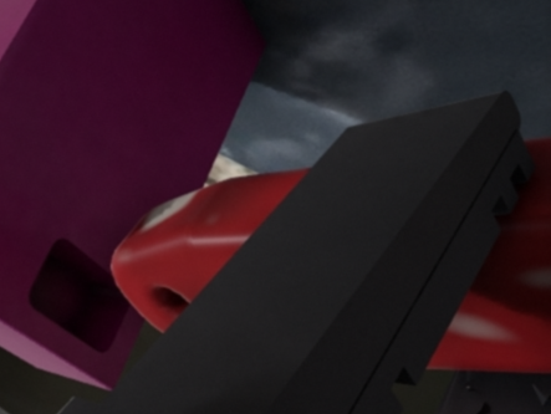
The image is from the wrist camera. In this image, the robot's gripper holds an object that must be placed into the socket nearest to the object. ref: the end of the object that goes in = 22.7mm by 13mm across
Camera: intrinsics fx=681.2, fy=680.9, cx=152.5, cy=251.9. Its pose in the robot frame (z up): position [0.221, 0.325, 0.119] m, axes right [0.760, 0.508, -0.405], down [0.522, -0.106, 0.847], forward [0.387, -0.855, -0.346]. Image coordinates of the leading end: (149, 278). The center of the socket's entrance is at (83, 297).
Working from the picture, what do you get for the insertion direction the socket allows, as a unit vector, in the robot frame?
[-0.35, -0.94, 0.00]
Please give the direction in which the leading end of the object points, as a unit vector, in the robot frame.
[-0.11, -0.99, 0.01]
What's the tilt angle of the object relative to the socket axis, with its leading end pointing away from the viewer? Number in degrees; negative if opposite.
13
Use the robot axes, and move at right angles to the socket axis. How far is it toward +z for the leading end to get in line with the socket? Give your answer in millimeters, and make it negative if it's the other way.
4.4
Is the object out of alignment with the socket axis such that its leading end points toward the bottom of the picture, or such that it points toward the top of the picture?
Down
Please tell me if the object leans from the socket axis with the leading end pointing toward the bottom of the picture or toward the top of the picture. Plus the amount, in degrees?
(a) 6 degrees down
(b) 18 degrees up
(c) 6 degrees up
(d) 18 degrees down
a
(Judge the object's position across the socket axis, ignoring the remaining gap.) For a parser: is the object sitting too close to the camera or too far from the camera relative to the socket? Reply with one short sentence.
It is too close to the camera.
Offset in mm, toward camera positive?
1.2 mm
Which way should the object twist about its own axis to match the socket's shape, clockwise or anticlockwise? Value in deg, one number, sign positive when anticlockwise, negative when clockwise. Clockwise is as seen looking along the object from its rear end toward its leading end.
15
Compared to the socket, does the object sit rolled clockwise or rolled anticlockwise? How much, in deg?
Clockwise, 15 degrees
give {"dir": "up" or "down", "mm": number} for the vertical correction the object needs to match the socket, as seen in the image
{"dir": "down", "mm": 5.2}
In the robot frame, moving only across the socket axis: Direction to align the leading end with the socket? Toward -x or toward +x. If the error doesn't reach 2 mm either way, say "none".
+x
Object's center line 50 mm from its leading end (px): (421, 265)
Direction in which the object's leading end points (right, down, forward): [-0.59, 0.06, 0.80]
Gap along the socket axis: 16.2 mm
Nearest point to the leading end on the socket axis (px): (148, 309)
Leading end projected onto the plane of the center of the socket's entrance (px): (83, 268)
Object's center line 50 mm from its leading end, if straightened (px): (460, 322)
